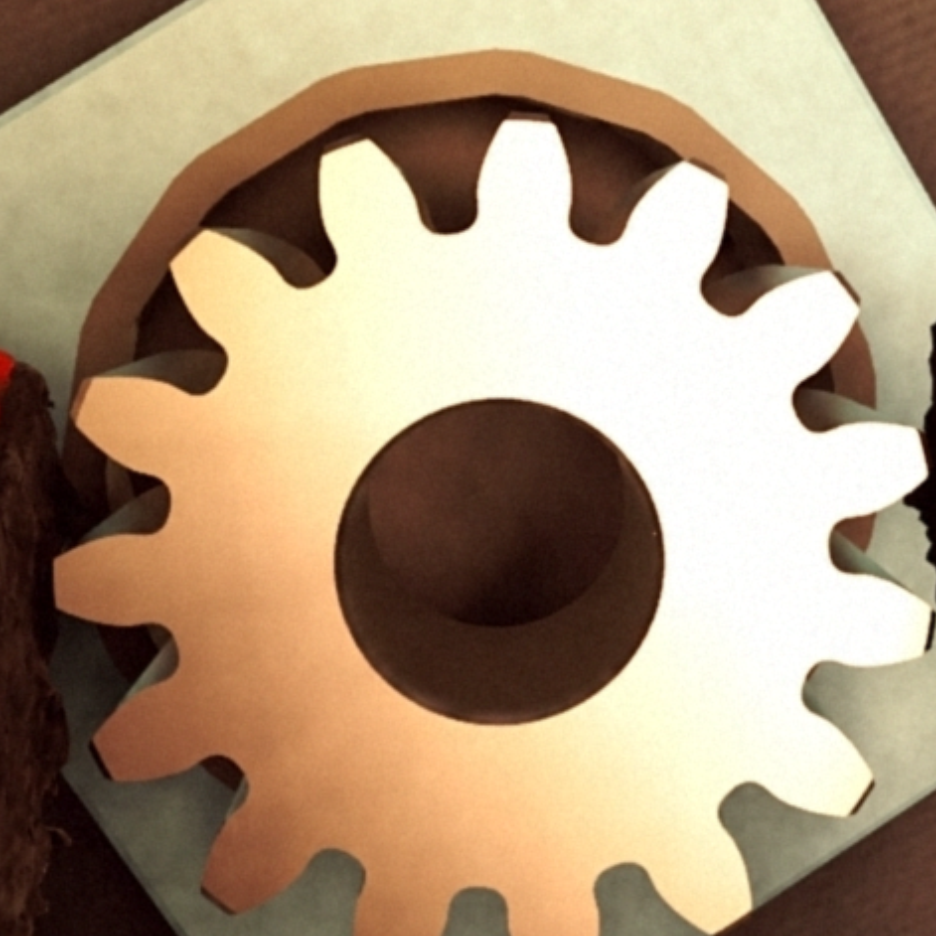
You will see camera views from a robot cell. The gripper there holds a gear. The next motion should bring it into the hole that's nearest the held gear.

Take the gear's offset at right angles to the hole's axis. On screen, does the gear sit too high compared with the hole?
No
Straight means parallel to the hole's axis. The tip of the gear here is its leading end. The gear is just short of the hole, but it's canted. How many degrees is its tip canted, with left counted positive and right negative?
-5°
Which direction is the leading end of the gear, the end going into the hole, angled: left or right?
right
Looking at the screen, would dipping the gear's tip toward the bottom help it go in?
No
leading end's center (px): (497, 499)
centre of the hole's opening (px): (483, 464)
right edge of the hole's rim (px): (840, 453)
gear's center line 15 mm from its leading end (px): (499, 533)
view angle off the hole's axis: 11°
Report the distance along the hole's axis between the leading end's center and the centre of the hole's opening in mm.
Hard to tell when looking along the axis: roughly 4 to 19 mm. A look from the side would settle it.
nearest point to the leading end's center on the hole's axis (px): (494, 483)
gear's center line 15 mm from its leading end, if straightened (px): (526, 554)
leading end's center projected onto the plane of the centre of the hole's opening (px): (486, 479)
